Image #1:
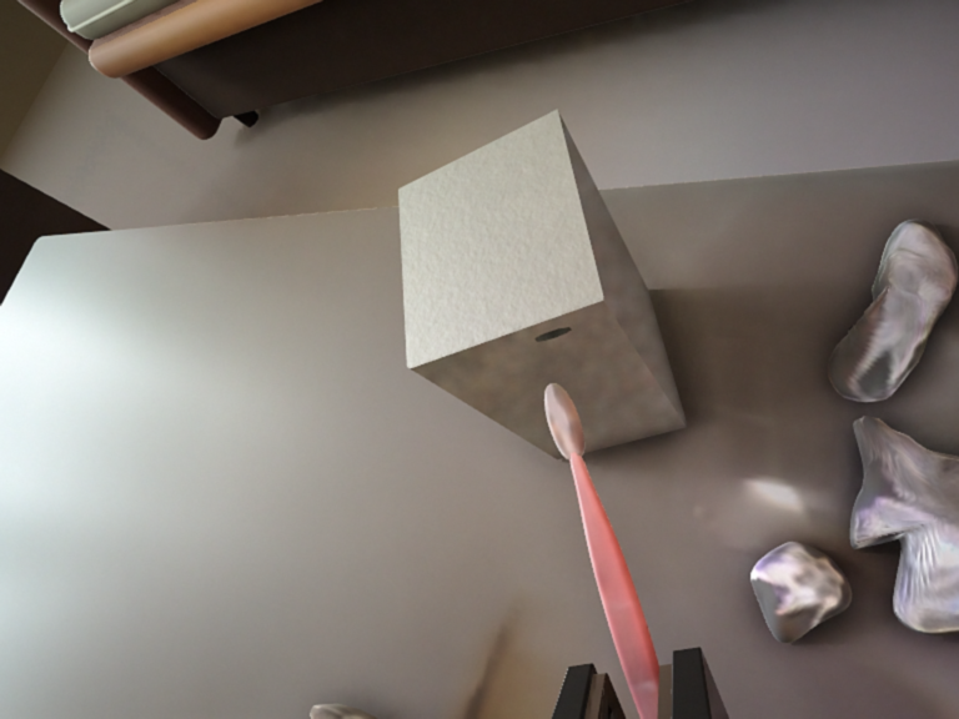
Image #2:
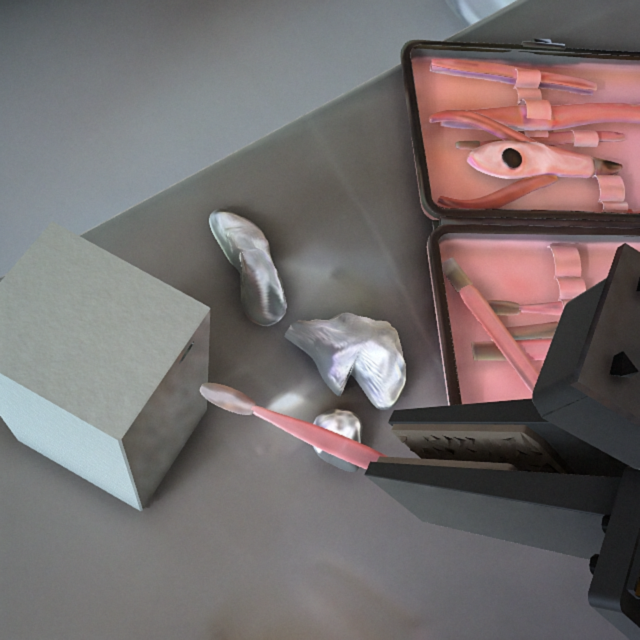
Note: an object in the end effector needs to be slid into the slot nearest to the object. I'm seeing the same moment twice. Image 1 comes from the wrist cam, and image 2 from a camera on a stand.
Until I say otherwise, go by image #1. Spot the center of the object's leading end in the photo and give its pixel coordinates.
[551, 385]
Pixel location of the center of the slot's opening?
[553, 334]
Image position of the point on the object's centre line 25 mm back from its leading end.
[589, 500]
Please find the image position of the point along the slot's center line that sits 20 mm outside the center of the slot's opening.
[570, 426]
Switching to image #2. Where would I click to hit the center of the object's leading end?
[200, 387]
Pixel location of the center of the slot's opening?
[186, 352]
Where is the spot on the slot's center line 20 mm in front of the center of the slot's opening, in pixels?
[249, 387]
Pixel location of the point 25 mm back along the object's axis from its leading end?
[282, 421]
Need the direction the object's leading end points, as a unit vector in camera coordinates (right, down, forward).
[-0.92, -0.38, 0.01]
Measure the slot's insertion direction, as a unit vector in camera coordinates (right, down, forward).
[-0.88, -0.47, 0.09]
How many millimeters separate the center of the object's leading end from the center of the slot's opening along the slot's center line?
7.4 mm
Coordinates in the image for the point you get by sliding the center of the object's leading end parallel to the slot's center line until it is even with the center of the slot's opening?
[178, 374]
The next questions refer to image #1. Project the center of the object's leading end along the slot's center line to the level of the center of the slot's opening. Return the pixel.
[546, 354]
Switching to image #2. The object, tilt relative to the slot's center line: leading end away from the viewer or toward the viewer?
toward
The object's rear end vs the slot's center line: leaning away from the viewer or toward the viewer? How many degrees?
3 degrees away
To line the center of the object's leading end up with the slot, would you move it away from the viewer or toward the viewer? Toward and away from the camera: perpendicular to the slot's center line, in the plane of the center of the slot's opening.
toward
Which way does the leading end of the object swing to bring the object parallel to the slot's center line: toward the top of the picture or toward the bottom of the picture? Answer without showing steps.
up
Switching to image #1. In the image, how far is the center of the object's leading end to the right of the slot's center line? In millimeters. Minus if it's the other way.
-2.1
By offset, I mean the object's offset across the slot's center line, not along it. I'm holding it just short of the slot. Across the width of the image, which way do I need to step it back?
To the right.
